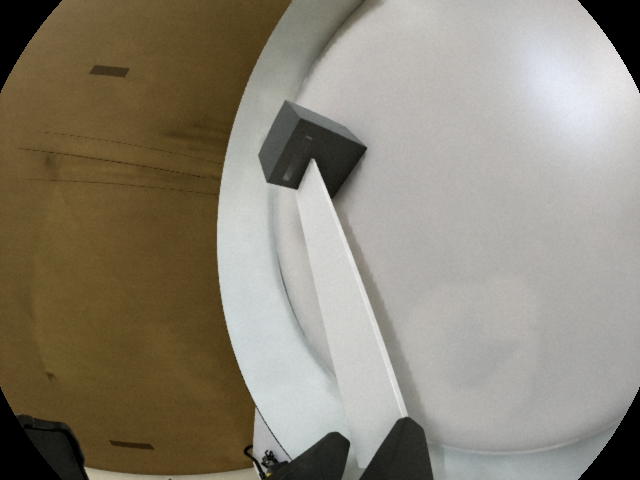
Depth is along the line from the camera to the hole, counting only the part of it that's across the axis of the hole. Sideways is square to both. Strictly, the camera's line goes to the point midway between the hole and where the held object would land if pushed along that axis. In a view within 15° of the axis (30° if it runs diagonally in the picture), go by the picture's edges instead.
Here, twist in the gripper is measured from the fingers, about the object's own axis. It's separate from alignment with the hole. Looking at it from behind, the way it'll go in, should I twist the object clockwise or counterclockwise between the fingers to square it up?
clockwise

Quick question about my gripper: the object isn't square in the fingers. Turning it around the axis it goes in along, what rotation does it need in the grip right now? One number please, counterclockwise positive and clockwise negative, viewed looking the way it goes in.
-7.7°

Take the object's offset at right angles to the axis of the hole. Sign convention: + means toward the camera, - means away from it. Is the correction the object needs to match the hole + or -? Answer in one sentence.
The correction is +.

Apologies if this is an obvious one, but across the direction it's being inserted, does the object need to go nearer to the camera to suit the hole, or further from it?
nearer

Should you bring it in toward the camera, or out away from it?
In toward the camera

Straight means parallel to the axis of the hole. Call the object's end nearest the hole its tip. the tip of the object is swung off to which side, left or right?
right

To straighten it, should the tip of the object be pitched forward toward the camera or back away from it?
The tip should be pitched forward toward the camera.

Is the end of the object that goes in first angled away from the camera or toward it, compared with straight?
away

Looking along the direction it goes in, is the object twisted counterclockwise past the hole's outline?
Yes.

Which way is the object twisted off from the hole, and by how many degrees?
Counterclockwise, 5.9°

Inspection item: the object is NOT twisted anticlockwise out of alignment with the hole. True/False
False
